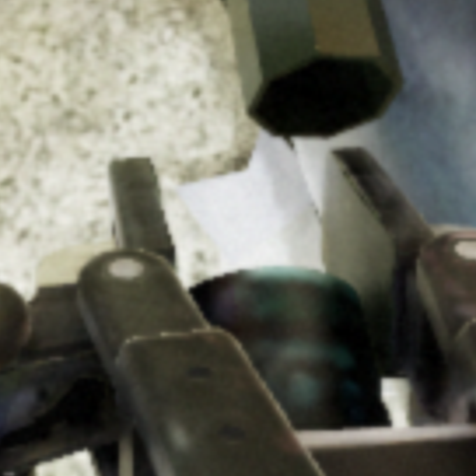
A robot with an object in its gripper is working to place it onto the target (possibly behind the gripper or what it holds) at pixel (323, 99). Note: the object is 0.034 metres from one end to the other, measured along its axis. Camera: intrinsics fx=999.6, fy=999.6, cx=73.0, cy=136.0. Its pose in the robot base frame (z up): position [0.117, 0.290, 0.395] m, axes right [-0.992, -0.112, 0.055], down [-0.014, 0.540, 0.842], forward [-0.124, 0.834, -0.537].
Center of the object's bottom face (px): [259, 321]
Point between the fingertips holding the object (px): [236, 202]
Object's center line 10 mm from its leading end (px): [269, 381]
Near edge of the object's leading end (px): [243, 268]
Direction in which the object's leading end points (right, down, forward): [-0.04, -0.76, 0.65]
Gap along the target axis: 34.7 mm
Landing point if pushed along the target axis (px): [227, 130]
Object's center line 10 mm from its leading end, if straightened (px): [269, 384]

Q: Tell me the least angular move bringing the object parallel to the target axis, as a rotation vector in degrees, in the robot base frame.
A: [-8, -2, 0]

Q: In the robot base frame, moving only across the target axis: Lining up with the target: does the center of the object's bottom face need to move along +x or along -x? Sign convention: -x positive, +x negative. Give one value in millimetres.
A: +13.8

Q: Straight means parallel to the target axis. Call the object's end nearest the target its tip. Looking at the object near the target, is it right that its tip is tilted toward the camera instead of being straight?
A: No

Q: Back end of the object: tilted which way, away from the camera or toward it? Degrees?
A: Toward the camera, 8.1°

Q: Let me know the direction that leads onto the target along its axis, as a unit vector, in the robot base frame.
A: [0.00, 0.00, -1.00]

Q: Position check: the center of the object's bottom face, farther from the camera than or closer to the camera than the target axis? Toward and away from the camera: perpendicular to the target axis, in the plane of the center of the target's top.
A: Farther

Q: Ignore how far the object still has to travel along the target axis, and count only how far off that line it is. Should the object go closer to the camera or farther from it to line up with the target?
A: Closer

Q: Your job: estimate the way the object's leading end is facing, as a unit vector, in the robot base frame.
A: [-0.03, 0.14, -0.99]

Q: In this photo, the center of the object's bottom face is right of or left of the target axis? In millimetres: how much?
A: Left, 16.5 mm

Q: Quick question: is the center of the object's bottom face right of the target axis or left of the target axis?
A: Left
